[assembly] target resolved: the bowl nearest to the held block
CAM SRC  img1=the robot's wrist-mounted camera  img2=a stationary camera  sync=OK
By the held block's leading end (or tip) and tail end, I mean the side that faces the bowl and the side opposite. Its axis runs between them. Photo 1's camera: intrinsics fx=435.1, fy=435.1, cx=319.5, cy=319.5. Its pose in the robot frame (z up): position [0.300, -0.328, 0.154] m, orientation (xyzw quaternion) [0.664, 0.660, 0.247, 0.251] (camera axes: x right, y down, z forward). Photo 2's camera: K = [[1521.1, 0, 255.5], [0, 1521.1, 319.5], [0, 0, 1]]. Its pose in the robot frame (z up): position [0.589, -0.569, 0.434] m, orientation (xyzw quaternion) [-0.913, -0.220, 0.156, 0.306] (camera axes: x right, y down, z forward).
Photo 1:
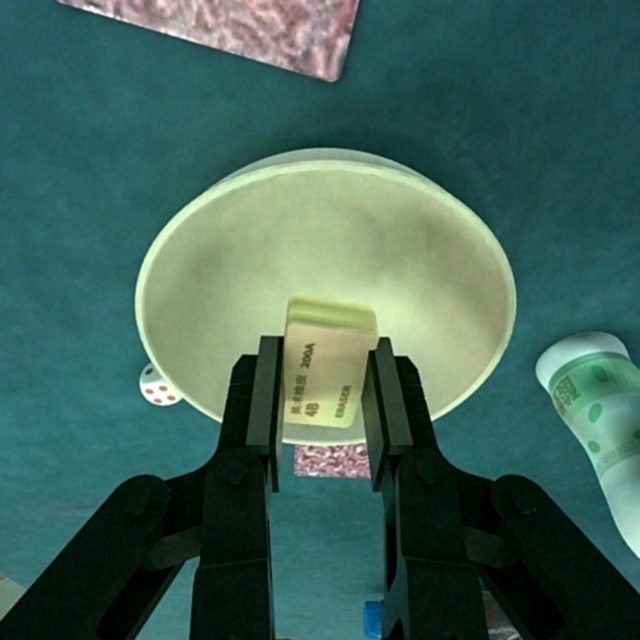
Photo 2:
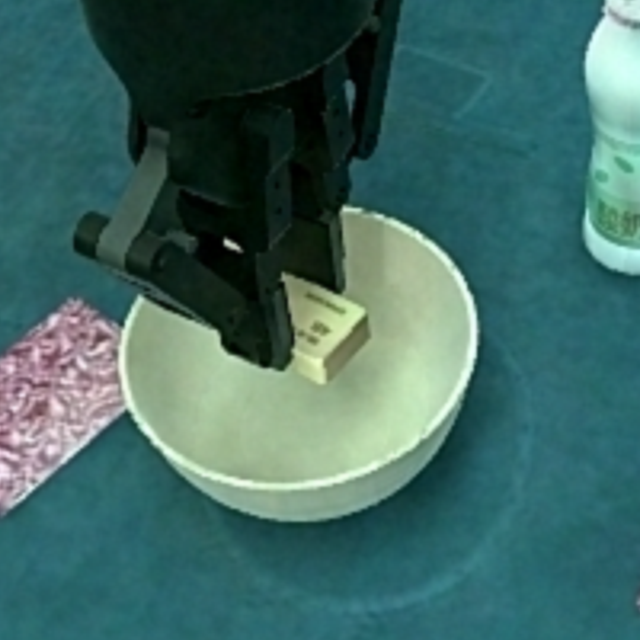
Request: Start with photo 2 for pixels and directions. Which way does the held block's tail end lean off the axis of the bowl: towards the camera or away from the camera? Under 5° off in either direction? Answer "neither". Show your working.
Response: If it were straight, the held block would be seen about 39° from end-on
It's seen about 41° from end-on
Its tail end leans 41 - 39 = 2° away from the camera, so its leading end points towards the camera
Final answer: neither
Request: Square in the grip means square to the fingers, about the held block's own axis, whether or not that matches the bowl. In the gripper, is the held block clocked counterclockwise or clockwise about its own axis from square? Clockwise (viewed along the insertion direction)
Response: clockwise
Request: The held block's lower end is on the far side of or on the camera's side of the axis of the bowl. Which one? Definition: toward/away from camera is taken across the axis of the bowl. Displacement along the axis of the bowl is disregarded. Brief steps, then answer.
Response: Photo 2: leading end at [296, 334], bowl at [295, 335]
Photo 1: leading end at [322, 351], bowl at [325, 343]
Let g be the gap along the axis, d the offset away from photo 2's camera, and s the offset to the right in photo 2
s ≈ 0.5 mm
In photo 2 it looks 0.2 mm out along the axis: 0.63 g + 0.77 d = 0.2
In photo 1 it looks 2.5 mm out along the axis: 0.7 g - 0.44 d + 0.56 s = 2.5
Solving: g = 2.2 mm, d = -1.5 mm
Final answer: camera's side
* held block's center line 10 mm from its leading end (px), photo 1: [322, 375]
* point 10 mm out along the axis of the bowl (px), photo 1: [325, 366]
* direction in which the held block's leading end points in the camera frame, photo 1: [-0.01, -0.64, 0.77]
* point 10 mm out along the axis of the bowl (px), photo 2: [291, 316]
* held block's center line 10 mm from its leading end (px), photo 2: [292, 314]
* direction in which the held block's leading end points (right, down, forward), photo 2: [0.16, 0.64, 0.75]
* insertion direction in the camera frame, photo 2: [0.15, 0.63, 0.76]
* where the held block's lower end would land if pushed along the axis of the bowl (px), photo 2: [297, 339]
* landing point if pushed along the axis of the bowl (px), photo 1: [322, 346]
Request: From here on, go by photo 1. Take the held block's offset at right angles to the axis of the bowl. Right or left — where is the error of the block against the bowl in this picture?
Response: Left
